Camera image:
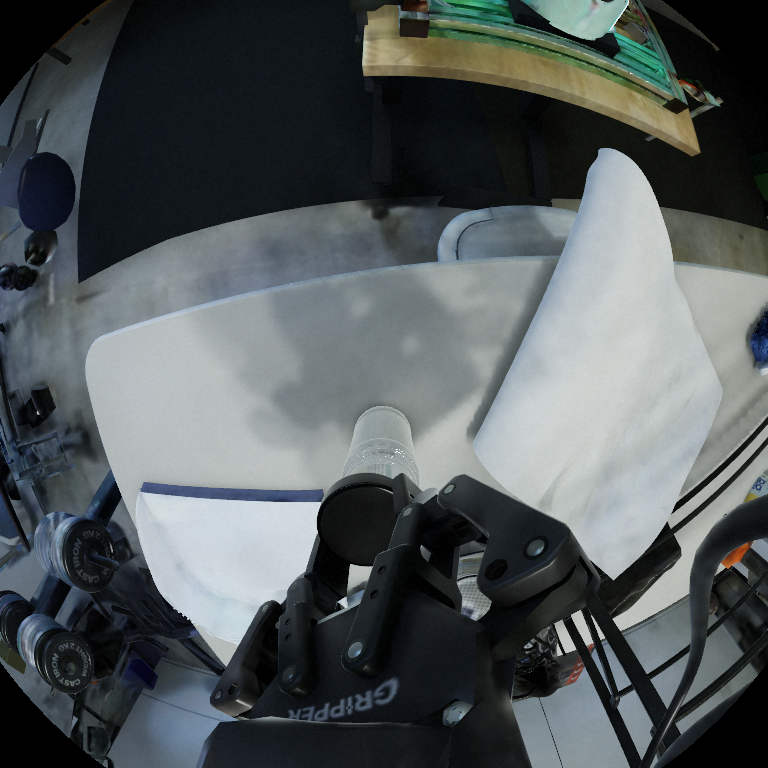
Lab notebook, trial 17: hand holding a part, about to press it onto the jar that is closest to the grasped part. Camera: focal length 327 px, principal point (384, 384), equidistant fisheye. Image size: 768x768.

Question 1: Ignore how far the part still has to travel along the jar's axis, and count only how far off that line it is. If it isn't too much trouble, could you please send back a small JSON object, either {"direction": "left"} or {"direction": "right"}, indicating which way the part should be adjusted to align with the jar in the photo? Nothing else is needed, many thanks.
{"direction": "right"}

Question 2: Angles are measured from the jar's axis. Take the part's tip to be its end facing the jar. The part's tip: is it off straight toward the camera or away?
Away, by 6°.

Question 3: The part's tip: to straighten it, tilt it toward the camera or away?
Toward, by 6°.

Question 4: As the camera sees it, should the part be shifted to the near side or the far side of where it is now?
the near side
